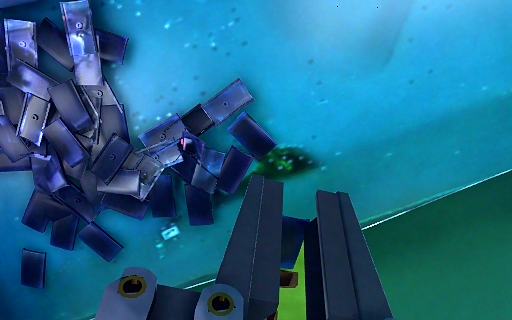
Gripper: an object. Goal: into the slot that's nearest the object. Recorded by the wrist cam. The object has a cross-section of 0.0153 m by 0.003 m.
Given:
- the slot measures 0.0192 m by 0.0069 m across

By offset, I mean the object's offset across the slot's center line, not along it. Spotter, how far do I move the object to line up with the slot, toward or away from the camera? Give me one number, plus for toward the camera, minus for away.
+4.2 mm
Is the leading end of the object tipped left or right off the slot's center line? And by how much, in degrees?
Left, 1°
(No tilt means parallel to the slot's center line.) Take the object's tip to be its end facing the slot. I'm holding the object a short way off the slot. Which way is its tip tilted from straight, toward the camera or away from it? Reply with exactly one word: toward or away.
toward
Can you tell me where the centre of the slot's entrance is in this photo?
(271, 277)
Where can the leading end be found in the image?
(275, 265)
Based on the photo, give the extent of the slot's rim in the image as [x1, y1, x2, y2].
[249, 267, 293, 285]
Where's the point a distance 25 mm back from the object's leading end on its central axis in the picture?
(289, 222)
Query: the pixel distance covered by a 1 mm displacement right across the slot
2.3
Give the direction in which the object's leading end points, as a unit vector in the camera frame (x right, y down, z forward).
[-0.19, 0.84, 0.51]
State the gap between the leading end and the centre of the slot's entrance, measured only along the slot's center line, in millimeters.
3.3 mm
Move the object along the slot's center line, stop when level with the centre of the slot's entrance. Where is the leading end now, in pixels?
(274, 269)
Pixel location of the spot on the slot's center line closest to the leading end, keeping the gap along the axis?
(272, 273)
